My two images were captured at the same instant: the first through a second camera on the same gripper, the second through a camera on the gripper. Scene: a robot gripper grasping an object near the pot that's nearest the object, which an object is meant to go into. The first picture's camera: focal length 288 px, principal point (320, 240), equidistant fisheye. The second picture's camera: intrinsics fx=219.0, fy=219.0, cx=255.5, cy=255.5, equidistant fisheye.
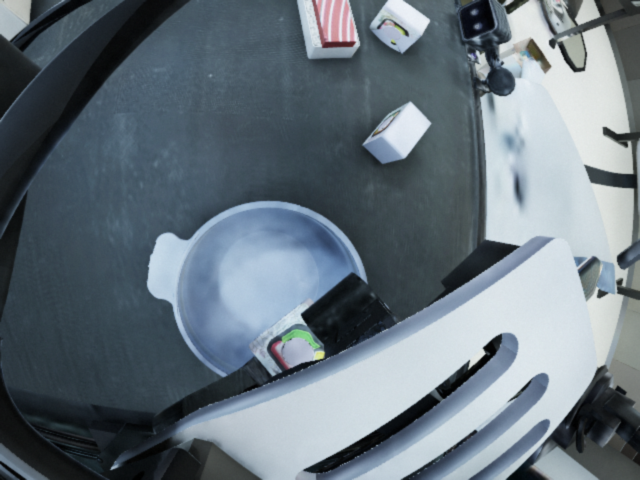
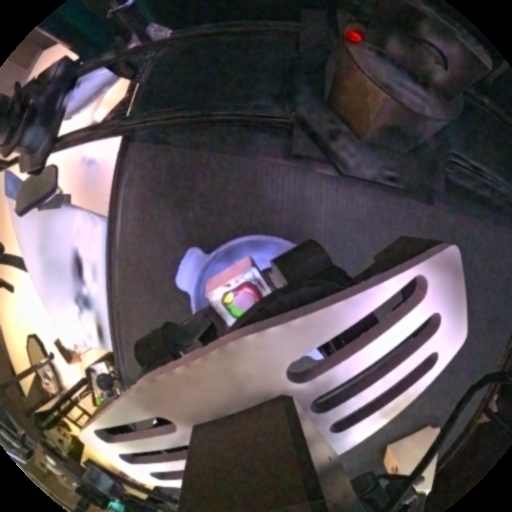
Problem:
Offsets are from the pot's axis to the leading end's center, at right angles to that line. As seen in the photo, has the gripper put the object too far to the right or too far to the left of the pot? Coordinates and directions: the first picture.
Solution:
It has put it too far to the right.

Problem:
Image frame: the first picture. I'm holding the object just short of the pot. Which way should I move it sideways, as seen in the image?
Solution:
Left.

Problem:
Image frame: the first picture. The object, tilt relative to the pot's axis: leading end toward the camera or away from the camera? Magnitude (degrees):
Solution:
16° away

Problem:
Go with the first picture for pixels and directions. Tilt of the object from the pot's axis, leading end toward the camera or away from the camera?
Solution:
away

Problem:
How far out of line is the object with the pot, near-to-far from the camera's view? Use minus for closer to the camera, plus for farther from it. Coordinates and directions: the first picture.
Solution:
+22.1 mm

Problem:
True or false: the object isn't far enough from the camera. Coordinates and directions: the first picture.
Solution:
False
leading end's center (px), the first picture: (303, 341)
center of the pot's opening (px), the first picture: (271, 305)
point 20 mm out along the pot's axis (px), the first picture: (273, 318)
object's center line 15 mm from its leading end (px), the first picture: (299, 348)
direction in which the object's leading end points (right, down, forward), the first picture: [0.07, 0.08, 0.99]
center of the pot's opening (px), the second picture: (259, 308)
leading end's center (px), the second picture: (240, 286)
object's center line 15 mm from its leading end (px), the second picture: (242, 296)
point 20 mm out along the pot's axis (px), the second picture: (258, 317)
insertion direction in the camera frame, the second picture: [0.08, -0.09, 0.99]
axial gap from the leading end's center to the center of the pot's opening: 11.1 mm
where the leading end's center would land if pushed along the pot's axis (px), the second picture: (242, 283)
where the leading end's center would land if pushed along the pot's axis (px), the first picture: (300, 333)
